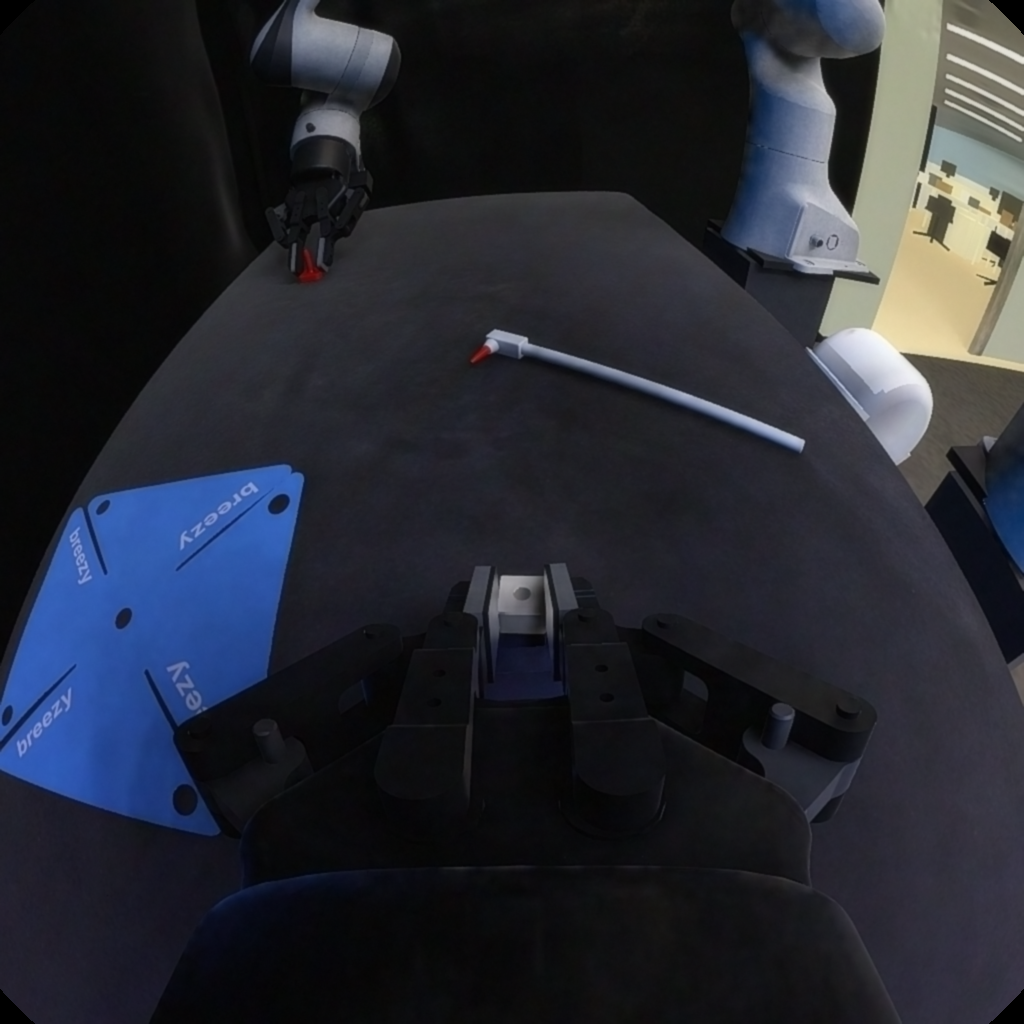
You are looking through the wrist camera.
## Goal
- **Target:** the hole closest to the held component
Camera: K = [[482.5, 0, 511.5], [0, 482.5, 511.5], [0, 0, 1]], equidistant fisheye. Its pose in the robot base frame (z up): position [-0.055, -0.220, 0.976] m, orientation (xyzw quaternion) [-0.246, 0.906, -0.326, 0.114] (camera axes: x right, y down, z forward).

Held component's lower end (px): [523, 614]
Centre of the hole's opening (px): [519, 624]
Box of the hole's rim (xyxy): [494, 602, 546, 648]
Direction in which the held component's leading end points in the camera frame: [0.06, 0.75, 0.66]
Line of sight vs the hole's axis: 27 deg
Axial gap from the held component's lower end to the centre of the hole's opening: 2 mm
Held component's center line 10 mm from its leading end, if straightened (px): [522, 600]
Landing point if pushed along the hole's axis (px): [523, 618]

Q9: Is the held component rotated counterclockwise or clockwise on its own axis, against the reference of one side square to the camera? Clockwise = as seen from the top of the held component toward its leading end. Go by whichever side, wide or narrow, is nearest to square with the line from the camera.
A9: Clockwise

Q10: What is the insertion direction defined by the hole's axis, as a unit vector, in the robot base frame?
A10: [0.00, 0.00, -1.00]

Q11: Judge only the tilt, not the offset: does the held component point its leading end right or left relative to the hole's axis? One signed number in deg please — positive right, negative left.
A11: 0

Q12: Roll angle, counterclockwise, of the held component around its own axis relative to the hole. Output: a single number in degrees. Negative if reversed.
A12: -6

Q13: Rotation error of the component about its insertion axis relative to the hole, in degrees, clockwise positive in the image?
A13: +6

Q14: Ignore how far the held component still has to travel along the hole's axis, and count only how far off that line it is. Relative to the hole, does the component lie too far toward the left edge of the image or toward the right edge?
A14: It lies too far toward the right edge.

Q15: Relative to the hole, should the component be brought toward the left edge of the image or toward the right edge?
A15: It should be brought toward the left edge.

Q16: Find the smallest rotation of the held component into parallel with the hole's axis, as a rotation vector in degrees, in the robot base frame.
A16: [-7, -5, 0]

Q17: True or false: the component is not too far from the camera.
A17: False

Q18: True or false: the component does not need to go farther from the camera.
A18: True

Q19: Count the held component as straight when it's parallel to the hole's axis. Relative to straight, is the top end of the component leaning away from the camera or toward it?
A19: It leans 8 degrees away from the camera.

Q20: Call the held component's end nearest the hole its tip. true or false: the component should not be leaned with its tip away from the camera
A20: false

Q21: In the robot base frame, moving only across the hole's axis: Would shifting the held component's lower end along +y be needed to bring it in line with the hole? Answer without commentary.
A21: Yes
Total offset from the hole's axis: 3 mm
